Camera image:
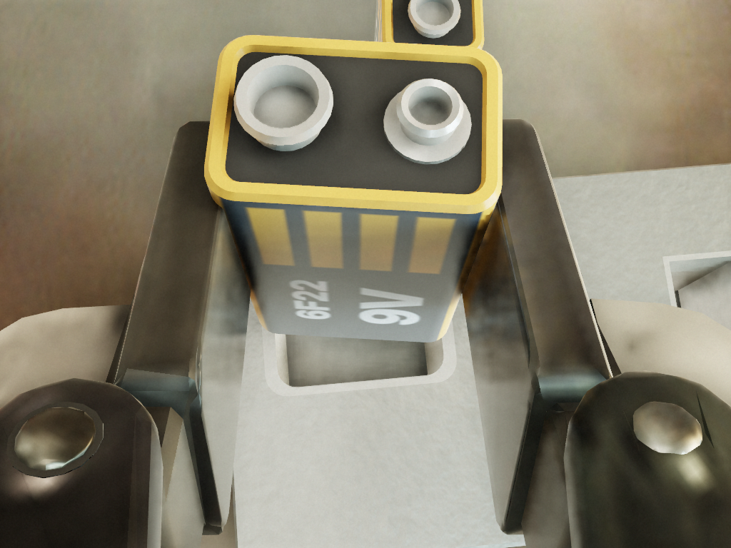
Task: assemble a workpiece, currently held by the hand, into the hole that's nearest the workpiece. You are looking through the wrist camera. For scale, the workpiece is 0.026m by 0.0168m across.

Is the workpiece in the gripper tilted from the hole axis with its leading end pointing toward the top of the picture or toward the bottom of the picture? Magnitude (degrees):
down, 6 deg

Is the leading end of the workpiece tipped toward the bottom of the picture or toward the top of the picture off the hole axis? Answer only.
down

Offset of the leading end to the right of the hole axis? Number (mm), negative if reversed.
-0.5

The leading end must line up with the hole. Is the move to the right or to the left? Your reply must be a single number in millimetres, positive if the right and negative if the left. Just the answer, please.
0.5

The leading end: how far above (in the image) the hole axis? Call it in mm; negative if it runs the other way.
2.7

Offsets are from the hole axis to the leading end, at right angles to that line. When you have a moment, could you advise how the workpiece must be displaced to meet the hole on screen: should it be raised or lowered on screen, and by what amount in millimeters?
Lowered, 2.7 mm

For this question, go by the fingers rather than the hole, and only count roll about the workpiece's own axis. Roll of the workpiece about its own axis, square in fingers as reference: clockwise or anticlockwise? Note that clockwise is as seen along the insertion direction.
clockwise

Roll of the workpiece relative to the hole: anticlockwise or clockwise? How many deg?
clockwise, 9 deg

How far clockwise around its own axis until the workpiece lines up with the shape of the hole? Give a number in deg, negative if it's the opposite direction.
-9
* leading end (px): [355, 280]
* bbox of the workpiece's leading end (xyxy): [256, 219, 451, 345]
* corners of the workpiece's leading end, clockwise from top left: [267, 219], [451, 229], [448, 345], [256, 334]
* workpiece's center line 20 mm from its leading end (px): [356, 225]
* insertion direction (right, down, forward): [-0.02, 0.22, 0.97]
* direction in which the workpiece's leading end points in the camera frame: [-0.01, 0.33, 0.94]
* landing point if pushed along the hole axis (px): [354, 310]
